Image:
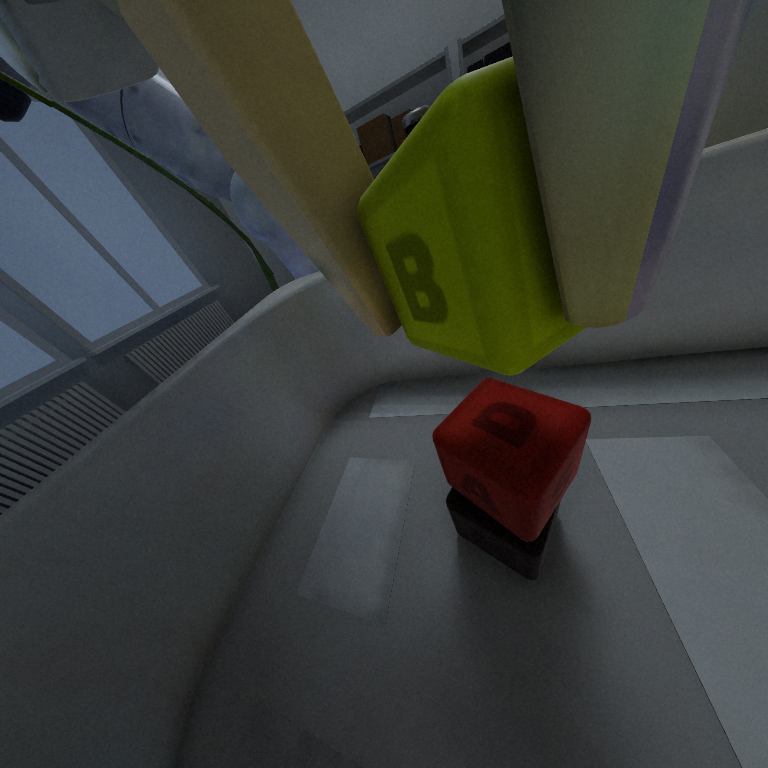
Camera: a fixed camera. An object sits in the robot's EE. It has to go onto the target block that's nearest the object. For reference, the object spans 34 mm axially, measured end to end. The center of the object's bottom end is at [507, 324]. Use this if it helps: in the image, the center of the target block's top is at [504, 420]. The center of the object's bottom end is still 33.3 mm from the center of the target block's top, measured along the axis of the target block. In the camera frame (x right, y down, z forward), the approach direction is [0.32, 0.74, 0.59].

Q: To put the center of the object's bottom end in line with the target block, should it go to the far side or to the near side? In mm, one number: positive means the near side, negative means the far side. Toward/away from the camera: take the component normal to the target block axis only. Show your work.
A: Bottom at [507, 324], target block at [504, 420]
Gap along the axis ≈ 33.3 mm
Pushed straight on, it lands at [510, 422]
Its miss has a component of 2.1 px to the near side
Scale that way ≈ 2.58 px/mm
Offset = 2.1 / 2.58 = 0.8 mm
Final answer: -0.8
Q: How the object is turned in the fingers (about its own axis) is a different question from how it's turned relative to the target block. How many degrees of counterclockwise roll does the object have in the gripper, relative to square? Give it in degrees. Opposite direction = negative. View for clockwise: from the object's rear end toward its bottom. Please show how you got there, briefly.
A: Across its bottom, its midline runs from [447, 361] to [560, 290]
Square in the fingers, that would run from [465, 365] to [539, 292]
So it's rolled about 17° clockwise
Final answer: -17
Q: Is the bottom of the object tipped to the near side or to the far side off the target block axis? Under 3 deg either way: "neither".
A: near side
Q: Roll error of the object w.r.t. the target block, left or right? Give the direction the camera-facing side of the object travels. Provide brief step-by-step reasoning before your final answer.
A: Across its bottom, its midline runs from [447, 361] to [560, 290]
Matched to the target block, that would run from [461, 364] to [544, 291]
So it's rolled about 13° left
Final answer: left
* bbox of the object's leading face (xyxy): [410, 286, 657, 386]
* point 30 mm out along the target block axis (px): [500, 335]
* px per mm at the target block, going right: 3.7
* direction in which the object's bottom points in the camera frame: [0.40, 0.80, 0.44]
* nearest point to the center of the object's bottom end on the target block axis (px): [499, 323]
